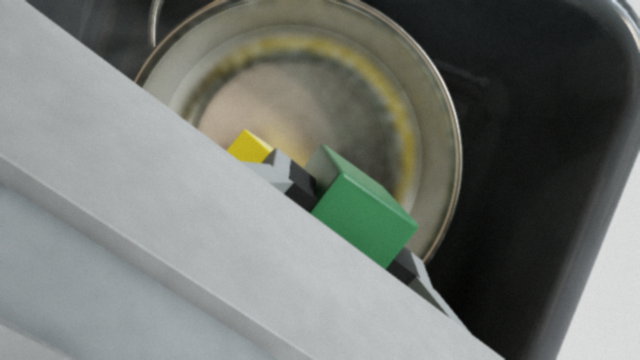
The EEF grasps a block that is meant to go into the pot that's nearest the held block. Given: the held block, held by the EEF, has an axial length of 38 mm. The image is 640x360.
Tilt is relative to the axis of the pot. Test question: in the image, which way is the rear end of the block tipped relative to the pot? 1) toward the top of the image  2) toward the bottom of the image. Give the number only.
2

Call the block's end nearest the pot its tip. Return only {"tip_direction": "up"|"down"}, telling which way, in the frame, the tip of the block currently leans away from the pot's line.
{"tip_direction": "up"}

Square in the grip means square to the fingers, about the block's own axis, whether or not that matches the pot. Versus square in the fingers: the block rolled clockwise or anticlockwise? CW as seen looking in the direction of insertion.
Anticlockwise

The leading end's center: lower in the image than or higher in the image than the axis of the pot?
Lower

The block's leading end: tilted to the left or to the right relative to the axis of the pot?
Left

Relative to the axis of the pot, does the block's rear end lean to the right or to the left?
Right
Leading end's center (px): (319, 210)
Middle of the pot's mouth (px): (290, 164)
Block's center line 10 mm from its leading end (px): (323, 220)
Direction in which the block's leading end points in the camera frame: [-0.13, -0.25, 0.96]

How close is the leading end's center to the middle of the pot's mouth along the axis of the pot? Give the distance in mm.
Can't tell exactly from nearly end-on: roughly 1 to 19 mm. A look from the side would settle it.
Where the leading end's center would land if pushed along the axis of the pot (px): (317, 205)
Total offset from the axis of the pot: 17.0 mm
